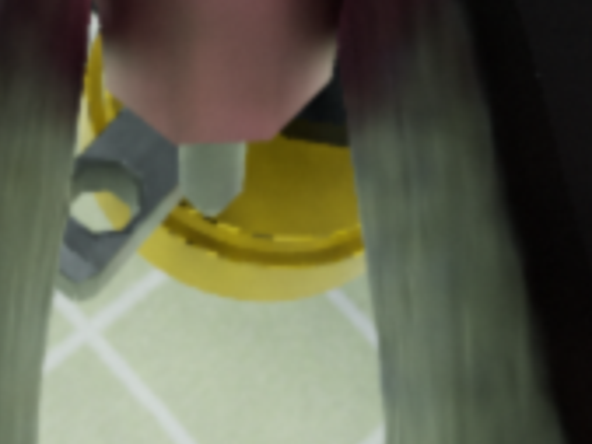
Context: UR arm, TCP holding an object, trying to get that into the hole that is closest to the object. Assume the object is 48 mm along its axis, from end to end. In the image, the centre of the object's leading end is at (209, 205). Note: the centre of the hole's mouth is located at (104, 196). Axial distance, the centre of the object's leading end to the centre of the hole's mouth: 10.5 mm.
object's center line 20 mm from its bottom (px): (213, 89)
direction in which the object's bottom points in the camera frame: [-0.02, 0.47, 0.88]
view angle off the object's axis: 24 degrees
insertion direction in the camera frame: [-0.16, 0.44, 0.88]
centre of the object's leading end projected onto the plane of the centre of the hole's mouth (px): (192, 250)
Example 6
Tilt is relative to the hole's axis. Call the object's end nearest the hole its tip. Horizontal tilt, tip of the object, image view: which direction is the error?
Right
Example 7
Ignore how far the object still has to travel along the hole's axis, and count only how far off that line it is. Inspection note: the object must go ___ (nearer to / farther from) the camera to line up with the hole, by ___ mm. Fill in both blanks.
Farther from, 2.7 mm
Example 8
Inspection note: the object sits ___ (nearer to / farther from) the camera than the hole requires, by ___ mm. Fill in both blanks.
Nearer to, 2.7 mm
